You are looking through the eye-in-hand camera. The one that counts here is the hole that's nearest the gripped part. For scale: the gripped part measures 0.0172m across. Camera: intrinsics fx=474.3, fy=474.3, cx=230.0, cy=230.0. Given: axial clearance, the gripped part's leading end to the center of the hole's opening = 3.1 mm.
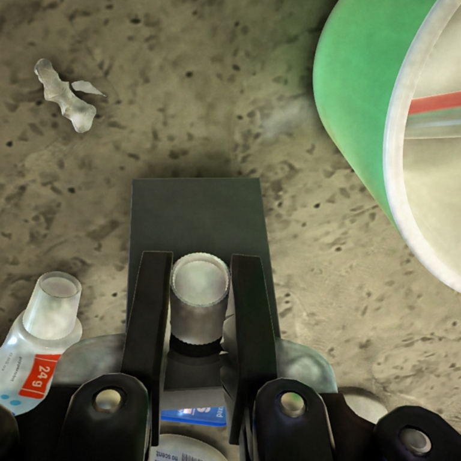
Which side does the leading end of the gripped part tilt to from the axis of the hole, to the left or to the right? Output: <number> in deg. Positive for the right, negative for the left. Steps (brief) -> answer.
Leading end at (198, 313)
10 mm back along its center line: (199, 295)
If it were straight, that would be at (199, 297)
The difference has a component of 0.4 px to the right
At about 4.2 px/mm, that's 0.4 / 4.2 = 0.1 mm
Its tail end leans asin(0.1 / 10) = 1° that way, so its leading end points to the left
So: -1

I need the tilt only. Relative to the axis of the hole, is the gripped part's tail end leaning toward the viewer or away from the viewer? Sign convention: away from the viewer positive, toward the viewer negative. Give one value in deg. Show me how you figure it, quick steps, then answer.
Leading end at (198, 313)
10 mm back along its center line: (199, 295)
If it were straight, that would be at (199, 297)
The difference has a component of 2.8 px away from the viewer
At about 3.87 px/mm, that's 2.8 / 3.87 = 0.7 mm
Its tail end leans asin(0.7 / 10) = 4° that way, so its leading end points toward the viewer
So: 4

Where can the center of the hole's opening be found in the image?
(197, 319)

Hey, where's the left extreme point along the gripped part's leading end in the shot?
(164, 311)

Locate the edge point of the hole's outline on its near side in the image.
(194, 358)

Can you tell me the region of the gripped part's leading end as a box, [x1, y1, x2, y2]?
[164, 284, 231, 345]

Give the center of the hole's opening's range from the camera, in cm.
12.6 cm

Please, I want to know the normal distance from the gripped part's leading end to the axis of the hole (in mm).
0.3 mm
